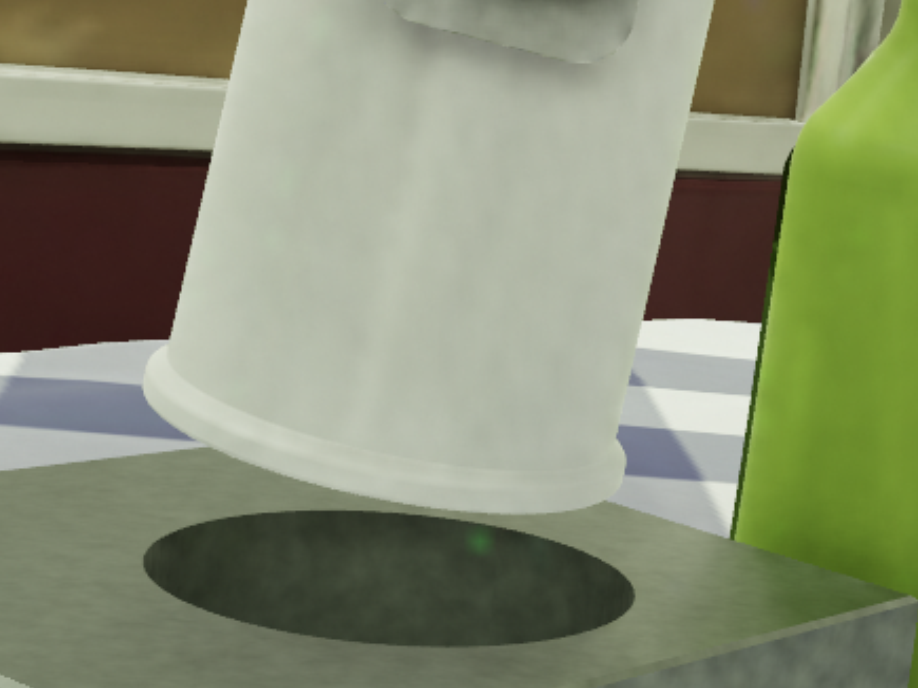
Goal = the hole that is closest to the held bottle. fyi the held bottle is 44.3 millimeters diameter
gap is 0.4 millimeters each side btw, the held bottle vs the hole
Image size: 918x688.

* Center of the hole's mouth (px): (395,573)
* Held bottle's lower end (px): (388,432)
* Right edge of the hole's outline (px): (634,591)
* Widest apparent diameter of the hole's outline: 492 px
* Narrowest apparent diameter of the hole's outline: 132 px
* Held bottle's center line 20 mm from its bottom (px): (434,229)
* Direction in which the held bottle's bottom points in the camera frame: [-0.27, 0.95, 0.19]
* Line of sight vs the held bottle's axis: 74.7°
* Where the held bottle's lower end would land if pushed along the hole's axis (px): (374,569)
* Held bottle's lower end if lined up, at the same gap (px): (409,436)

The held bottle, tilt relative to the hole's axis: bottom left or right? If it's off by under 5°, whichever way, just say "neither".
Left

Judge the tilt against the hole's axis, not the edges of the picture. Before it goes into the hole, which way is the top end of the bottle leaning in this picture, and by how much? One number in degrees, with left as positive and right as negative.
-6.7°

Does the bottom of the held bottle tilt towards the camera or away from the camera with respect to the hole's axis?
Away

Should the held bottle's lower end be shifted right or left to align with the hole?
Right

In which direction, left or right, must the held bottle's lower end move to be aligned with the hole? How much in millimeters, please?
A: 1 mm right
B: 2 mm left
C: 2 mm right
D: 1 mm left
C

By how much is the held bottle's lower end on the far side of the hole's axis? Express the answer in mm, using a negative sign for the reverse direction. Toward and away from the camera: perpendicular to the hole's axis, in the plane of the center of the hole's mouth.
+1
